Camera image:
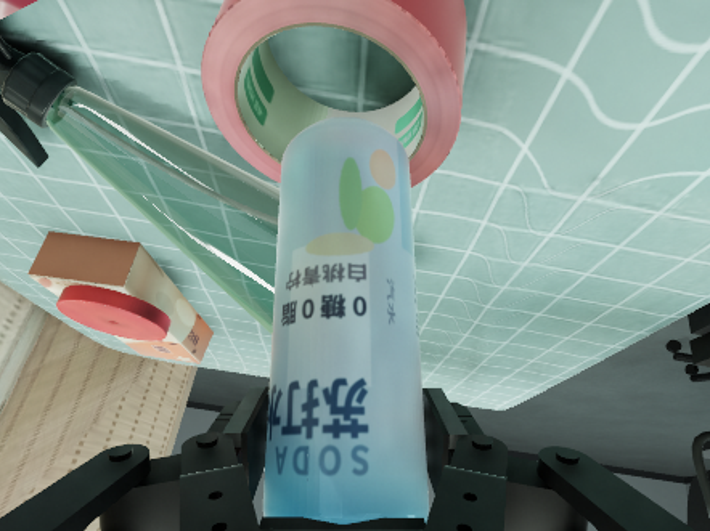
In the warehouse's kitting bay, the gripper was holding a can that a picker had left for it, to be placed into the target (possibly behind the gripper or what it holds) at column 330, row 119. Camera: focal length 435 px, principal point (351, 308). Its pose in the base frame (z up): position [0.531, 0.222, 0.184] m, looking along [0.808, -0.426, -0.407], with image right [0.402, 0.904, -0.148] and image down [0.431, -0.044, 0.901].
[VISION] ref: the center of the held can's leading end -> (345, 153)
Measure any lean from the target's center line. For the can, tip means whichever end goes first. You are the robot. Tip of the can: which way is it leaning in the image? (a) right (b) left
b
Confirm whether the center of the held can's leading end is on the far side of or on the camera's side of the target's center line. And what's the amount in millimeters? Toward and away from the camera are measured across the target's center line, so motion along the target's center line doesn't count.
Far side, 9.3 mm
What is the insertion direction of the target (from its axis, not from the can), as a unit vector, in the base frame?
[0.00, 0.00, -1.00]
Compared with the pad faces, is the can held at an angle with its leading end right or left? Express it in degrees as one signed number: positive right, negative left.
-1
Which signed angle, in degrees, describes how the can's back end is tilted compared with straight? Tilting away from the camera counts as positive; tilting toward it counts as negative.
+4°
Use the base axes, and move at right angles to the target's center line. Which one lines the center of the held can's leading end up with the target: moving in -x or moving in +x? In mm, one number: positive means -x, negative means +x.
12.7
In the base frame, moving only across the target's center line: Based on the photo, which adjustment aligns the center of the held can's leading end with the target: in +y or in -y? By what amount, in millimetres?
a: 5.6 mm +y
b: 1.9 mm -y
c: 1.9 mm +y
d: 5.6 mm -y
b
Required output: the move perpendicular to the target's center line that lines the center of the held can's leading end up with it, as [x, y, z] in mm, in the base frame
[-12.7, -1.9, 0.0]
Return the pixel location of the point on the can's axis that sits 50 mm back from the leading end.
(345, 263)
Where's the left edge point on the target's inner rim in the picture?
(237, 95)
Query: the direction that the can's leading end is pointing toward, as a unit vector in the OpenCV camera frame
[-0.01, -0.95, 0.32]
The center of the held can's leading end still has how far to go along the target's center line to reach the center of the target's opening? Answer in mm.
6.1 mm
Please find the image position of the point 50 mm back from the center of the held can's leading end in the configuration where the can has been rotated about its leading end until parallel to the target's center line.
(324, 256)
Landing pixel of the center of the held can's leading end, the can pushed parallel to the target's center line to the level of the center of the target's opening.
(347, 142)
